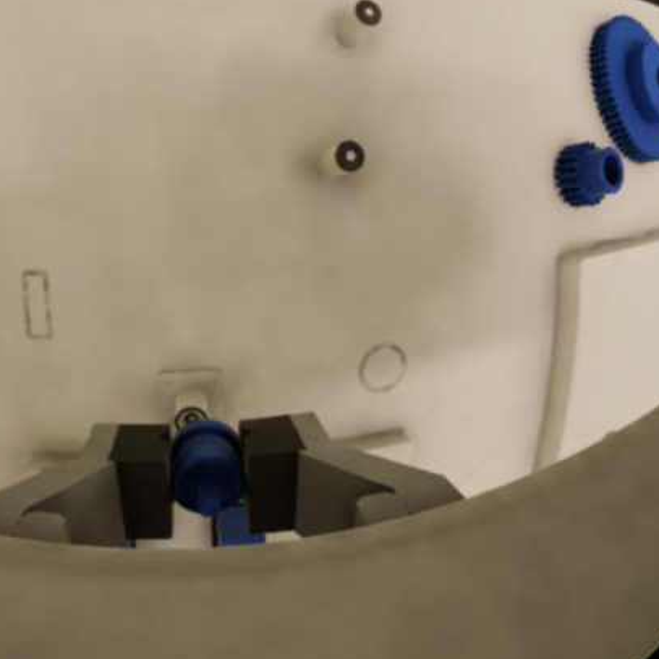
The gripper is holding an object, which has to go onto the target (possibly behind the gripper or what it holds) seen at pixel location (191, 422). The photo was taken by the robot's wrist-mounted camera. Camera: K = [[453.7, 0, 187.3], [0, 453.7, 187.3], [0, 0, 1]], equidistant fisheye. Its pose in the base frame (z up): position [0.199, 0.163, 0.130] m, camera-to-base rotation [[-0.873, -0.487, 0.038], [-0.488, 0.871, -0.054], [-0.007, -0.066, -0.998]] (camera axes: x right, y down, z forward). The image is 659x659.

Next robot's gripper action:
Shift the object 3.0 mm left and 3.3 mm away from the camera. Then slide it straight on.
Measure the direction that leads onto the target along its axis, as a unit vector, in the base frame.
[0.00, 0.00, -1.00]
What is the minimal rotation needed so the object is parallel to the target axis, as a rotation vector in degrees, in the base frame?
[0, 0, 0]
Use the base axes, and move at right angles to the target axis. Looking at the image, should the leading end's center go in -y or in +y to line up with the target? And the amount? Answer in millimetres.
+y, 4.4 mm
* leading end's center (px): [205, 448]
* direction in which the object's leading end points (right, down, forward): [0.01, 0.06, 1.00]
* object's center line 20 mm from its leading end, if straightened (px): [209, 503]
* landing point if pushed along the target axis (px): [203, 410]
